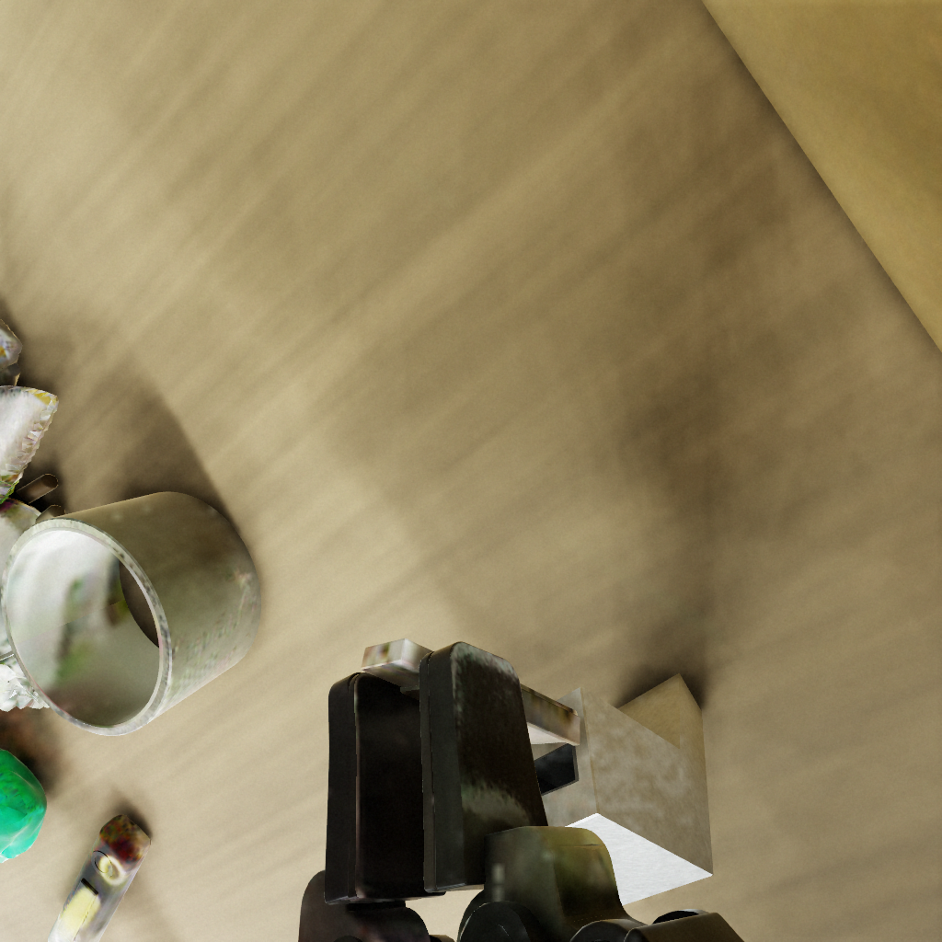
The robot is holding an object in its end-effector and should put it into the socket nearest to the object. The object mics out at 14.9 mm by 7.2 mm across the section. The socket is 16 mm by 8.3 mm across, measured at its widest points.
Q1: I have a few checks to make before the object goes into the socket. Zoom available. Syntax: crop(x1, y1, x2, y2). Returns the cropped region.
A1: crop(370, 560, 660, 850)
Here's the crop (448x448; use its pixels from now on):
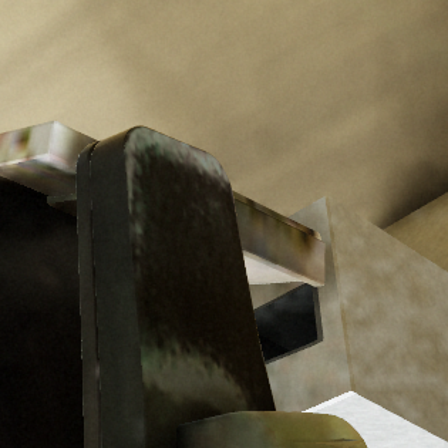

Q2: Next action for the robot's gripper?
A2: Swing the object's tail end 4 degrees toward the top of the picture and 11 degrees to the far side, pivoting on its leading end. Turn it 16 degrees counterclockwise, as seen from its tail end. Shift the object 9.0 mm toward the bottom of the picture. Then push it straight in.

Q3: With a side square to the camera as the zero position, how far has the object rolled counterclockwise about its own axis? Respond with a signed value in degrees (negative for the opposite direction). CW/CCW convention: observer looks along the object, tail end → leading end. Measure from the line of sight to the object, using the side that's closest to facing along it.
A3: 22

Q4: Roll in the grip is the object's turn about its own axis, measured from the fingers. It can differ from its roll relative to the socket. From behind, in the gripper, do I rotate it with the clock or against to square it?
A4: against

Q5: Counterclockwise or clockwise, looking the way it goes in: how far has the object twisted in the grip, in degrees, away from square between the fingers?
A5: clockwise, 15 degrees
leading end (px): [284, 263]
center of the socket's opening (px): [274, 330]
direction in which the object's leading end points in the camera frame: [0.67, 0.50, 0.55]
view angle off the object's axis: 38 degrees
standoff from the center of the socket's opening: 3.1 mm
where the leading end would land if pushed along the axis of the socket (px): [297, 271]
